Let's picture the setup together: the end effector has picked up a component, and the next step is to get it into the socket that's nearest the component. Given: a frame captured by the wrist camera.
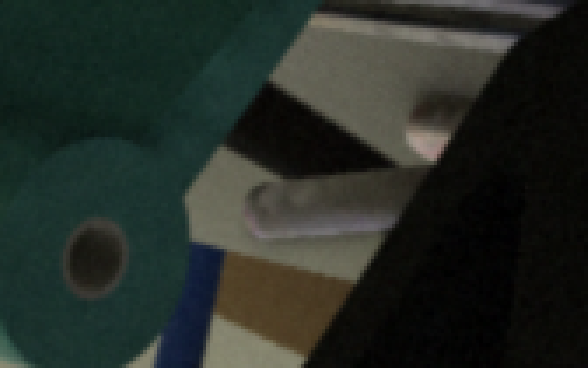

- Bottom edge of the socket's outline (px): (87, 291)
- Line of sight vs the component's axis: 25 degrees
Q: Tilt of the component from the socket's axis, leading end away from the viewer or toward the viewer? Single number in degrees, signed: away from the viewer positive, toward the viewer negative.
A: 18
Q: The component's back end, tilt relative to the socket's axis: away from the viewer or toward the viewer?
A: Toward
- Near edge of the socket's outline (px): (69, 252)
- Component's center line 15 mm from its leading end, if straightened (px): (405, 243)
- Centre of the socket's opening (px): (95, 258)
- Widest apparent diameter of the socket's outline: 68 px
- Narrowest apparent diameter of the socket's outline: 52 px
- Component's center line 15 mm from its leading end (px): (358, 201)
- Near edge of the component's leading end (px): (241, 205)
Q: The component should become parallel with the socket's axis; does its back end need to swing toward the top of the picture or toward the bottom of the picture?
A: Down
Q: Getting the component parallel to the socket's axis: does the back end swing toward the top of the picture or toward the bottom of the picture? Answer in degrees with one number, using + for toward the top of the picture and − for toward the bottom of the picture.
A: -7
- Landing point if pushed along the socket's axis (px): (109, 175)
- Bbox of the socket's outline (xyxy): [68, 225, 122, 292]
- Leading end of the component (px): (266, 211)
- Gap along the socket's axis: 19 mm
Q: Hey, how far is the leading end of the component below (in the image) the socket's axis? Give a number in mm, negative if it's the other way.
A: -7
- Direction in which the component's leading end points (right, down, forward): [-0.44, 0.13, 0.89]
